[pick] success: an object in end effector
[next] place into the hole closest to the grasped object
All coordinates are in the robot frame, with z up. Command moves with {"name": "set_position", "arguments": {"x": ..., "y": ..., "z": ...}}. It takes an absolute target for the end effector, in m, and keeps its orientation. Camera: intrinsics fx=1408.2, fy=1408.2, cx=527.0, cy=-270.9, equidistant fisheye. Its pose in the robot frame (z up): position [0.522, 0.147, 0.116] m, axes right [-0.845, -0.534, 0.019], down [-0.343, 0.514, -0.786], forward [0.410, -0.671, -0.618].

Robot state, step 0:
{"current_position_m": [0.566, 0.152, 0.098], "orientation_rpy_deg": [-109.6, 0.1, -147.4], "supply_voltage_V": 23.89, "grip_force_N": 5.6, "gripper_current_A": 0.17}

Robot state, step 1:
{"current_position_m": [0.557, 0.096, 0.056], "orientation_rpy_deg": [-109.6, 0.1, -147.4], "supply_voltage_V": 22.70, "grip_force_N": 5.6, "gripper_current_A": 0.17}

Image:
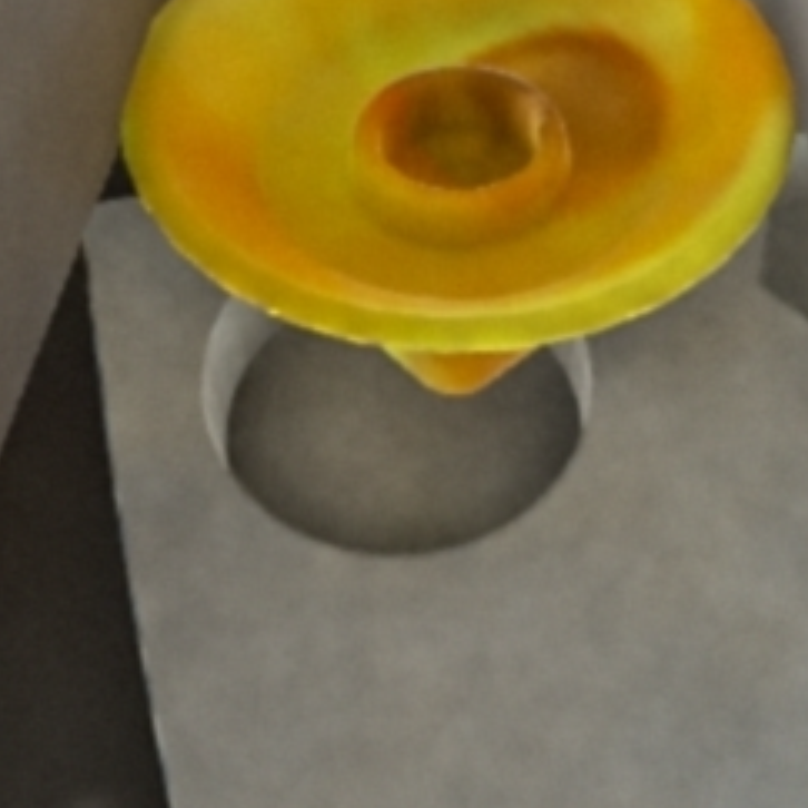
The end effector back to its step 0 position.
{"name": "set_position", "arguments": {"x": 0.566, "y": 0.152, "z": 0.098}}
